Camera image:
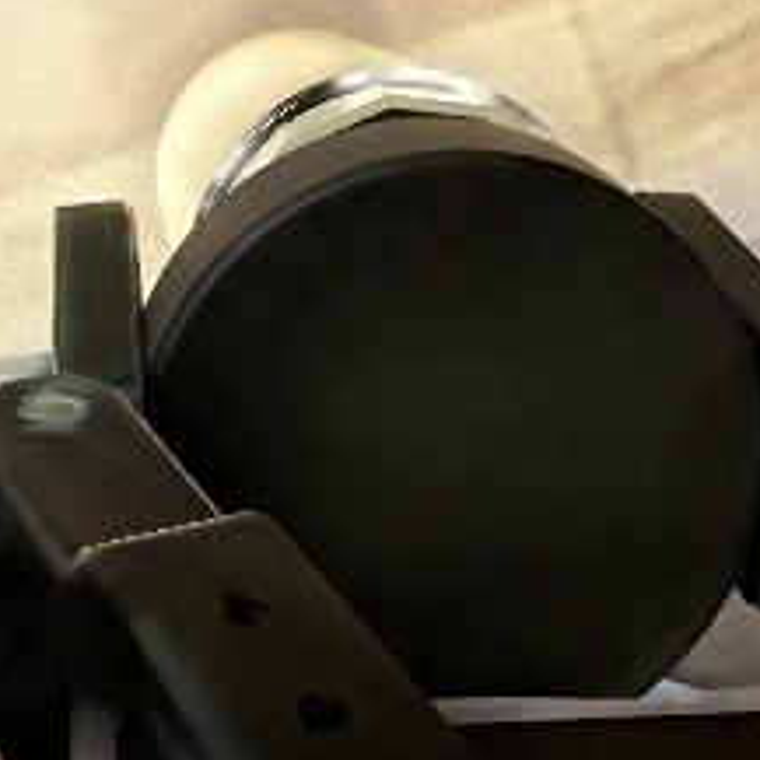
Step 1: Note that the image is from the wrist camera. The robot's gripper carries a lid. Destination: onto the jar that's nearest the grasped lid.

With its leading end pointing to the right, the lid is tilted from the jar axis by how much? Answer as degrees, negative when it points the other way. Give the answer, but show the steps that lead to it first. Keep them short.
Leading end at (420, 408)
10 mm back along its center line: (447, 456)
If it were straight, that would be at (445, 445)
The difference has a component of 2.5 px to the right
At about 12.73 px/mm, that's 2.5 / 12.73 = 0.2 mm
Its rear end leans asin(0.2 / 10) = 1° that way, so its leading end points to the left
=> -1

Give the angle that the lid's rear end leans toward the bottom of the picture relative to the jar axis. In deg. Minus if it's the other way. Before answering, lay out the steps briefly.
Leading end at (420, 408)
10 mm back along its center line: (447, 456)
If it were straight, that would be at (445, 445)
The difference has a component of 11.3 px toward the bottom of the picture
At about 12.66 px/mm, that's 11.3 / 12.66 = 0.9 mm
Its rear end leans asin(0.9 / 10) = 5° that way, so its leading end points toward the top of the picture
=> 5

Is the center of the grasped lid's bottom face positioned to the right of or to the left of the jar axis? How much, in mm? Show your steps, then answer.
Leading end at (420, 408), jar at (417, 300)
Gap along the axis ≈ 37.5 mm
Pushed straight on, it lands at (353, 305)
Its miss has a component of 63.2 px to the left
Scale that way ≈ 9.4 px/mm
Offset = 63.2 / 9.4 = 6.7 mm
=> 6.7 mm left
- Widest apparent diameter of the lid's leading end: 599 px
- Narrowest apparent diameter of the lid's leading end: 563 px
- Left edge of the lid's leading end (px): (121, 413)
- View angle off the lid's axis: 24°
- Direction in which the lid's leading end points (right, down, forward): [-0.05, -0.13, 0.99]
